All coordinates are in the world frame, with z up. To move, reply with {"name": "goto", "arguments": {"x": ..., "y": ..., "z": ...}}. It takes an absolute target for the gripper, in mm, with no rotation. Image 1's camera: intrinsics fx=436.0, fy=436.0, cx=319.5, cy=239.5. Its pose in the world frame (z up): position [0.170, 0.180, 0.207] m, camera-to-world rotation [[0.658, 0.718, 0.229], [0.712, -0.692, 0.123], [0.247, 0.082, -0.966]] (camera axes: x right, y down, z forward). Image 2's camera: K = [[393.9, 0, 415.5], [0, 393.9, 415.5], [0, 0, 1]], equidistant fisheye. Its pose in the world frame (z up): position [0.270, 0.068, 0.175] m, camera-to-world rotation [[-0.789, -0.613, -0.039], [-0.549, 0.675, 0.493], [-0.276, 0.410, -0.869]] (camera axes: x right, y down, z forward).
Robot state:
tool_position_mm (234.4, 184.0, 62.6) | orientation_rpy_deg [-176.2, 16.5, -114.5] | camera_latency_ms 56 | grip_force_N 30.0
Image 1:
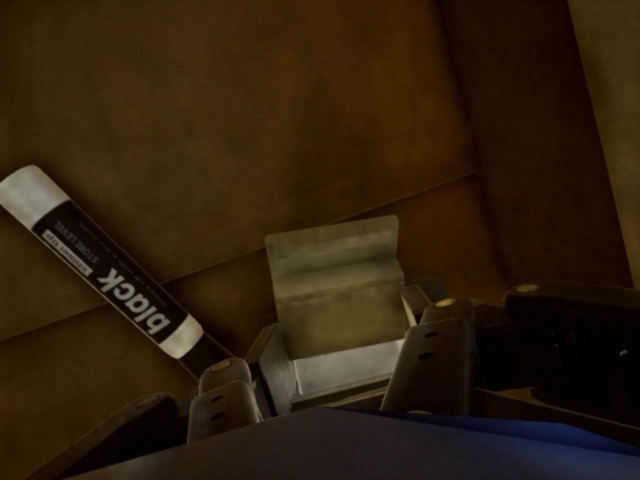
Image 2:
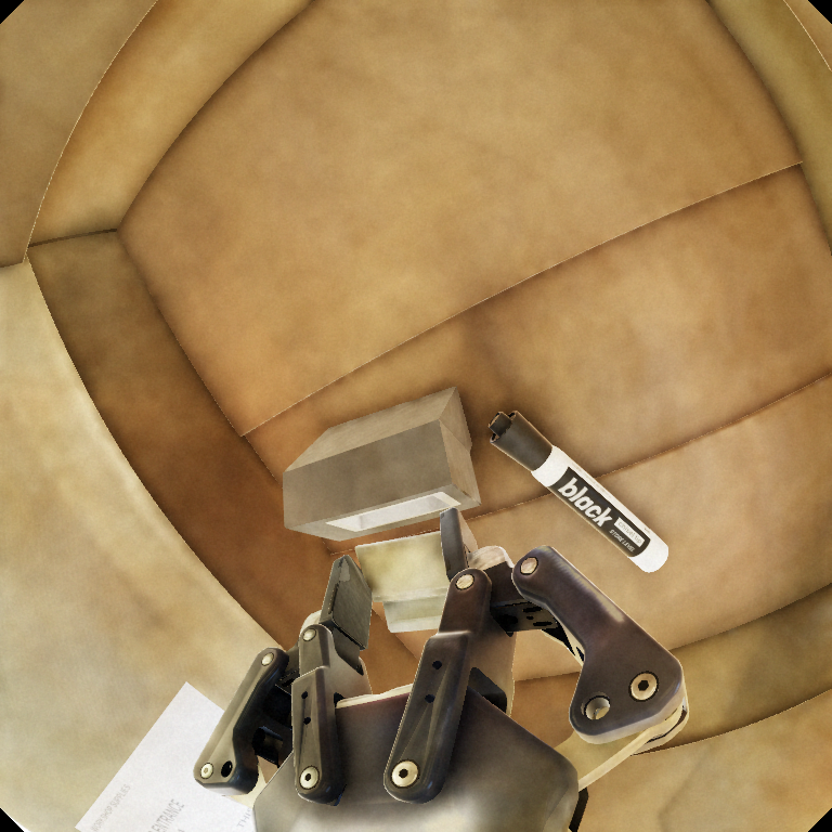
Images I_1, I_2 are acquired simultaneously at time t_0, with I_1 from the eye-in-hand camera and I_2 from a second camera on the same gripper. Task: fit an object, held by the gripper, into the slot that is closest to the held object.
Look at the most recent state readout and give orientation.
[-176.2, 16.5, -114.5]

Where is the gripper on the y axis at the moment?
184.0
